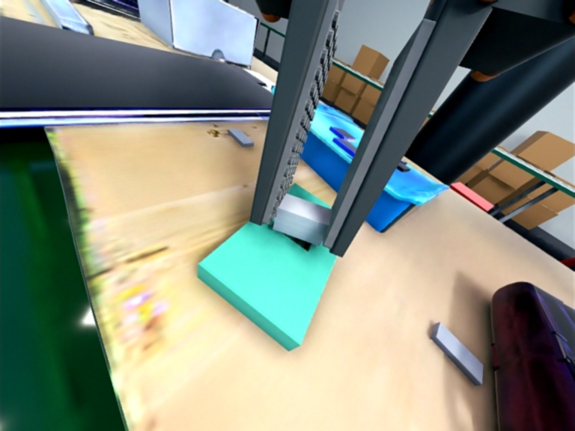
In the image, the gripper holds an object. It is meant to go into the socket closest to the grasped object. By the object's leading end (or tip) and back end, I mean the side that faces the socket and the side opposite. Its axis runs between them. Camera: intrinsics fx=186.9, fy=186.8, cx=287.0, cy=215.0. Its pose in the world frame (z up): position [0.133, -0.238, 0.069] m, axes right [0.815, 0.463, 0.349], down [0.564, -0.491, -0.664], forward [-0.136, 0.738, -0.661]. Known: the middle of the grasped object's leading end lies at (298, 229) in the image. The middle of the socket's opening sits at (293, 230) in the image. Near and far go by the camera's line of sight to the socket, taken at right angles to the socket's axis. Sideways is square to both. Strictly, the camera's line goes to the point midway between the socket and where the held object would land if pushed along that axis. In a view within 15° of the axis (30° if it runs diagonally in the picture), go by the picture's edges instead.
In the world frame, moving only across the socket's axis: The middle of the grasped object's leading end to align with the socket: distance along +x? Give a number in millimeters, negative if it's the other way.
-1.9

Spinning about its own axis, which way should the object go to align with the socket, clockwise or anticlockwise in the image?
It should go clockwise.

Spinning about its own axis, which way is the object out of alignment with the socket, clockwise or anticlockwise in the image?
It's out anticlockwise.

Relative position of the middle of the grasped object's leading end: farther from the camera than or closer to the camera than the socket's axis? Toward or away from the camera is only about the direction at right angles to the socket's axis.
closer

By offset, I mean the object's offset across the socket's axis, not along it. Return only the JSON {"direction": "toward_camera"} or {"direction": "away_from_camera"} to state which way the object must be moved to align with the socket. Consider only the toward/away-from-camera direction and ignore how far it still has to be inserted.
{"direction": "away_from_camera"}

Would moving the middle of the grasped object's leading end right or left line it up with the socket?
left

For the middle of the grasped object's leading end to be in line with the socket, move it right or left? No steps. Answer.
left

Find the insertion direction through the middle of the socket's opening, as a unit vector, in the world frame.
[0.00, 0.00, -1.00]

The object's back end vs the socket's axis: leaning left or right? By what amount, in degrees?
left, 9°

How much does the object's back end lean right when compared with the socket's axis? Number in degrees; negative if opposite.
-9

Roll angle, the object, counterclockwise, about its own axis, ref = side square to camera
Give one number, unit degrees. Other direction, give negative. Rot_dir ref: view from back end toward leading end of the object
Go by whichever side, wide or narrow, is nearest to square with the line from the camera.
0

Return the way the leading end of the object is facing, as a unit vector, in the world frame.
[0.15, 0.05, -0.99]

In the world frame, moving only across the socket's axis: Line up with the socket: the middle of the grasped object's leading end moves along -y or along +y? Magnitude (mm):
+y, 1.9 mm
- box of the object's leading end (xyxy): [272, 214, 323, 246]
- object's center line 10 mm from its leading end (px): (305, 212)
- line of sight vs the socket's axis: 46°
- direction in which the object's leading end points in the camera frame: [-0.20, 0.71, 0.67]
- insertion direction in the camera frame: [-0.35, 0.66, 0.66]
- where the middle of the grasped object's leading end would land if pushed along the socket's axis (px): (295, 235)
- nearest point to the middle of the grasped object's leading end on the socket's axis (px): (297, 224)
